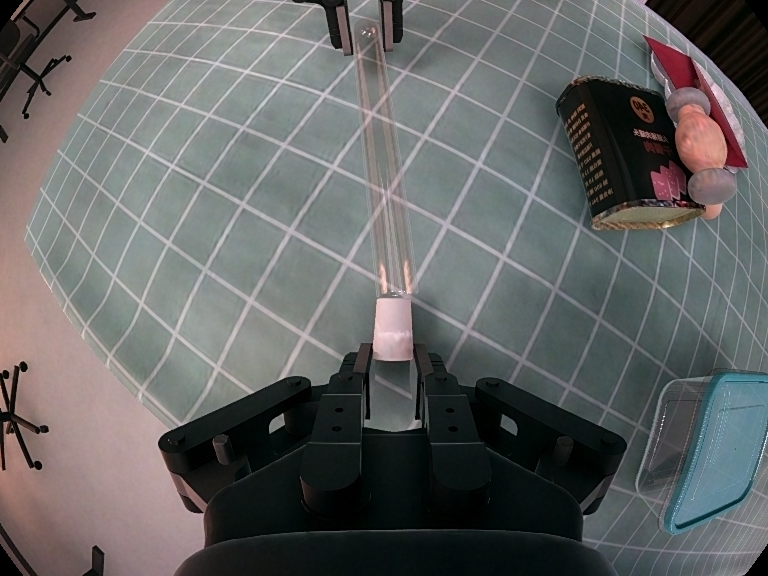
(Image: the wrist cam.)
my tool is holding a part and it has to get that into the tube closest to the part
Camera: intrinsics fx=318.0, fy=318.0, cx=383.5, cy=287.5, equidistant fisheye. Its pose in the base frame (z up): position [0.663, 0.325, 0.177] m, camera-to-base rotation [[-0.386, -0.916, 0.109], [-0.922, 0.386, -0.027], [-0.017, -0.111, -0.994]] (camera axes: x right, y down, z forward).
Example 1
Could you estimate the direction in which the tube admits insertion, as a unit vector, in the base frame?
[0.96, -0.29, 0.00]
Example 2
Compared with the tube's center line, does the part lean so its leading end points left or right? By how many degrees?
right, 7.0°
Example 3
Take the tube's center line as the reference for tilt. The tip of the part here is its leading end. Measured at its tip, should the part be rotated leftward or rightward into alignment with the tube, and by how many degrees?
Leftward, 7.0°
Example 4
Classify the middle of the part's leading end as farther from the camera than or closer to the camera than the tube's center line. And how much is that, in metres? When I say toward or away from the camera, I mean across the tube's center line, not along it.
Can't tell exactly from this view: probably between 0.019 m closer and 0.003 m farther. A closer look or another angle would help.
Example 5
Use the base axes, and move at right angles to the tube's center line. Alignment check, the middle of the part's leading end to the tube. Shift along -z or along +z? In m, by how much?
Hard to tell from this view: somewhere between 0.004 m -z and 0.017 m +z. A closer look or another angle would help.
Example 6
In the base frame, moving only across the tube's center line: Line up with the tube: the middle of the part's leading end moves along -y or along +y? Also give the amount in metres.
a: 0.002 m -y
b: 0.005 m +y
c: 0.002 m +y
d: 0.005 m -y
a
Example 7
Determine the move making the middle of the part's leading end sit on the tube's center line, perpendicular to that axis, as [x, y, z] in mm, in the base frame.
[-0.6, -1.8, 0.2]
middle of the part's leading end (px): [393, 298]
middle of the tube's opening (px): [397, 294]
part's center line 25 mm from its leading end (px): [392, 351]
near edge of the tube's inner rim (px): [397, 292]
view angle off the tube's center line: 85.0°
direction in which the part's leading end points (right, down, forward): [0.02, -1.00, 0.09]
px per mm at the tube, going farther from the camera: 0.2
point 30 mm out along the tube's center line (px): [404, 358]
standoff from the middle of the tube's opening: 0.002 m
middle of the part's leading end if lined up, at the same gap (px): [397, 298]
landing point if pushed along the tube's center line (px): [393, 295]
